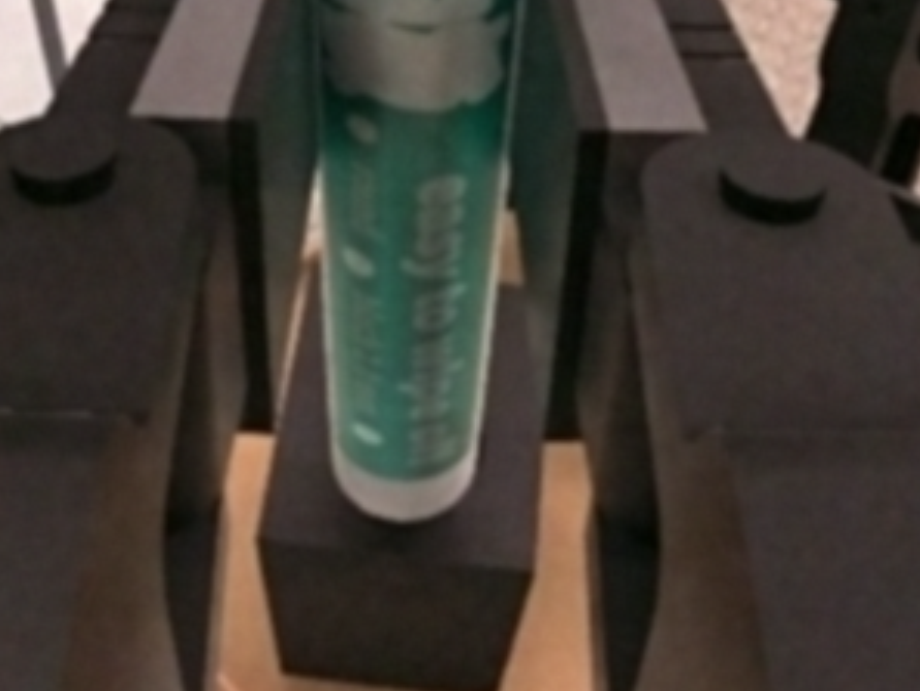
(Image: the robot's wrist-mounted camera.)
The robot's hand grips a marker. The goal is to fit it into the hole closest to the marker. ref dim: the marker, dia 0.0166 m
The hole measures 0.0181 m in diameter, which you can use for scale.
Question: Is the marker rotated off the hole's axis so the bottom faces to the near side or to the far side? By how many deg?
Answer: Near side, 0.6°
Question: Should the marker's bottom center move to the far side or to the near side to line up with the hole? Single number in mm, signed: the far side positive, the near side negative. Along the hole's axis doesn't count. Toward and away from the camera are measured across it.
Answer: 9.4
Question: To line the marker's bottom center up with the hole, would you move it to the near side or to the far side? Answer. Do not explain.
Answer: Far side
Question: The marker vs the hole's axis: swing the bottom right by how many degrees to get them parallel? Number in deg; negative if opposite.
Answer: -0.7
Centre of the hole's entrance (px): [415, 440]
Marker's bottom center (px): [404, 458]
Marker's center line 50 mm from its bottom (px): [412, 177]
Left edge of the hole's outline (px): [345, 436]
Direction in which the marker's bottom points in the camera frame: [-0.04, 0.71, 0.70]
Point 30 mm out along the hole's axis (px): [424, 310]
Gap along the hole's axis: 12.3 mm
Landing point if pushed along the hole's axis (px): [401, 504]
